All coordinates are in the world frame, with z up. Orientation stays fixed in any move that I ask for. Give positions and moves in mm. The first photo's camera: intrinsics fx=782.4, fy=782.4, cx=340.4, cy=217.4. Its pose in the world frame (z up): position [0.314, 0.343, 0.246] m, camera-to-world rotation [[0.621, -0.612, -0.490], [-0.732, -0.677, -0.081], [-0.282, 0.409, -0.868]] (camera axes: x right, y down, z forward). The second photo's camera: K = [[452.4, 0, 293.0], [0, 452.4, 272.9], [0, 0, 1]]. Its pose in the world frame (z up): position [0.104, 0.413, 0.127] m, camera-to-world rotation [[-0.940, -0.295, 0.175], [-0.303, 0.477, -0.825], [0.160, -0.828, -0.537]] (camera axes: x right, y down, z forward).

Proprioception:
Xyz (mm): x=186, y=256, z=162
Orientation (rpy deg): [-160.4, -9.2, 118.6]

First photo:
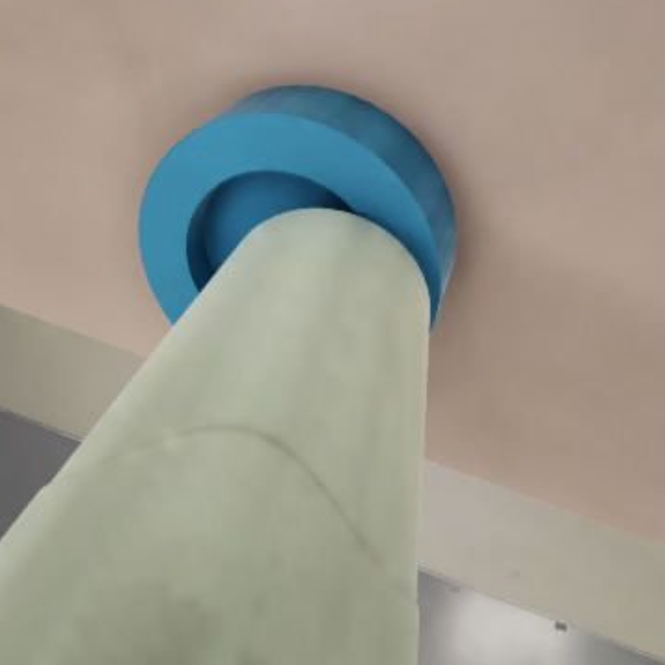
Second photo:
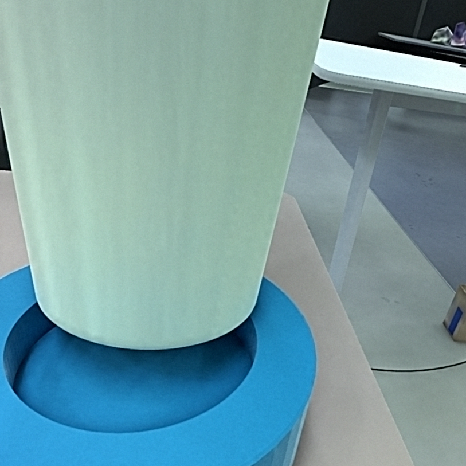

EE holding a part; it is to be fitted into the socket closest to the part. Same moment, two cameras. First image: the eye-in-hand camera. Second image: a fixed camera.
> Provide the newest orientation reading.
[-160.4, -9.2, 118.6]
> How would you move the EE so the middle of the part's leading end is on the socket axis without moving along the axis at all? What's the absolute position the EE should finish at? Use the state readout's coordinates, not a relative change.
x=180, y=273, z=162
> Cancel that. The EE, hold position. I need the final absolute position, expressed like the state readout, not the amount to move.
x=186, y=256, z=162
